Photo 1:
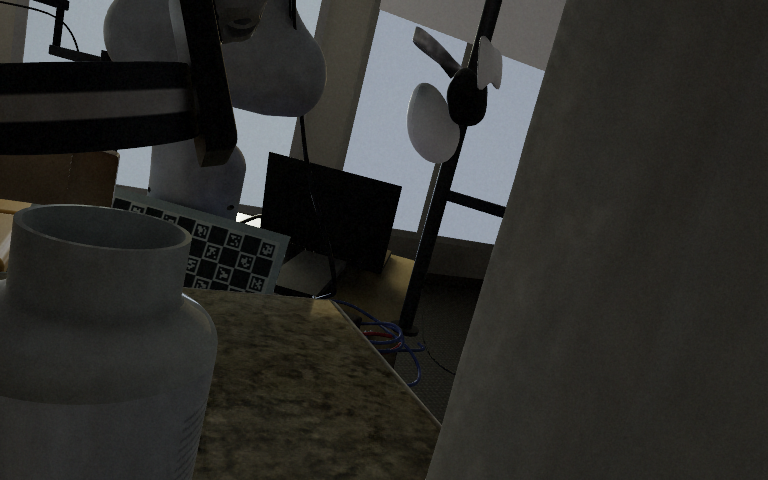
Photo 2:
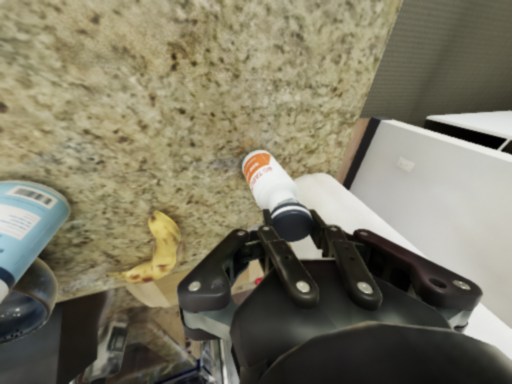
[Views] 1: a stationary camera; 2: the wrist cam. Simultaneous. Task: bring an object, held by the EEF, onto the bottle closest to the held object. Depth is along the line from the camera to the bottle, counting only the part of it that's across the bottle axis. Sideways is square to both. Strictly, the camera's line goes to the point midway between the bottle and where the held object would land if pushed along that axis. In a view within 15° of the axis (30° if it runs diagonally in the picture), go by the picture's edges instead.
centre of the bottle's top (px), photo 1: (109, 225)
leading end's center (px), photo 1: (96, 141)
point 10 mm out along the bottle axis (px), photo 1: (116, 177)
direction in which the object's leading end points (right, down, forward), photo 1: [0.03, 0.95, 0.30]
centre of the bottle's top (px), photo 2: (286, 209)
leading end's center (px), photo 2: (289, 217)
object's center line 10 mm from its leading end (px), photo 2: (291, 225)
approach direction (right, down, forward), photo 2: [-0.29, -0.59, 0.76]
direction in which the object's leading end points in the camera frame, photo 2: [0.00, -0.59, 0.81]
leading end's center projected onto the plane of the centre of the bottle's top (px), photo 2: (282, 207)
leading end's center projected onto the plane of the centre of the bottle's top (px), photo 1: (86, 216)
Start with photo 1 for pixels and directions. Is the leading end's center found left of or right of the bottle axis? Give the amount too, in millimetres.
4.3 mm left
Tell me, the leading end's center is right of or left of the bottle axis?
left
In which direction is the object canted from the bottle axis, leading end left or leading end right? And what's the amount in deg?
17° right
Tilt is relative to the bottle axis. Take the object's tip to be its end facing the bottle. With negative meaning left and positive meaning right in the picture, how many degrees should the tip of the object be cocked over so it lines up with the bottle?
-17°
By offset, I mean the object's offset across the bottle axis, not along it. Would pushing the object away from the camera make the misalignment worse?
Yes
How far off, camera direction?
5.0 mm too far from the camera.
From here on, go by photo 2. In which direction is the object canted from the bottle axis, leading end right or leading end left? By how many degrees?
14° right
